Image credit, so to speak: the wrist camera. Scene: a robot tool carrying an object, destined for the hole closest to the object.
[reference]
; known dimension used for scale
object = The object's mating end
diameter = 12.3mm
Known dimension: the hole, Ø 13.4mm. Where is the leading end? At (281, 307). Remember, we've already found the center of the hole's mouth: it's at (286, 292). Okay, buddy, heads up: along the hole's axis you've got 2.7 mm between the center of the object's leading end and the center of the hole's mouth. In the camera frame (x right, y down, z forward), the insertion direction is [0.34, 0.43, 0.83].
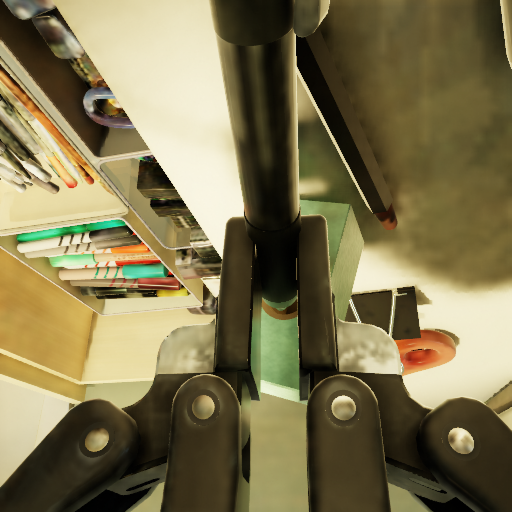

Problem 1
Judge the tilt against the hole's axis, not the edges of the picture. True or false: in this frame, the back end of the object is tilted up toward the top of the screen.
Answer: True
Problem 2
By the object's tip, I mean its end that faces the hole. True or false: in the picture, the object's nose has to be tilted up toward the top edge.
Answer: True
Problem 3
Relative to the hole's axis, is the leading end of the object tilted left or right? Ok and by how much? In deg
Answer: 15° left
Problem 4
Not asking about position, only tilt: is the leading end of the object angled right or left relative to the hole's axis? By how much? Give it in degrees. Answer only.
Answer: 15° left
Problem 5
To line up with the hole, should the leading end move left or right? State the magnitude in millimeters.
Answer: 1 mm right
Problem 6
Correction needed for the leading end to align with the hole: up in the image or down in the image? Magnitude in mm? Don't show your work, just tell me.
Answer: 5 mm up
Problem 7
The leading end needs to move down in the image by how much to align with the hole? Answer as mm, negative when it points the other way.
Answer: -5
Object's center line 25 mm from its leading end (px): (276, 258)
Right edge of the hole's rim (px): (308, 289)
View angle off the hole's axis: 28°
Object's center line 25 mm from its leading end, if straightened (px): (250, 271)
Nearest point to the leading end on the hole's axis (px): (283, 289)
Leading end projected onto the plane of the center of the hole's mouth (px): (283, 310)
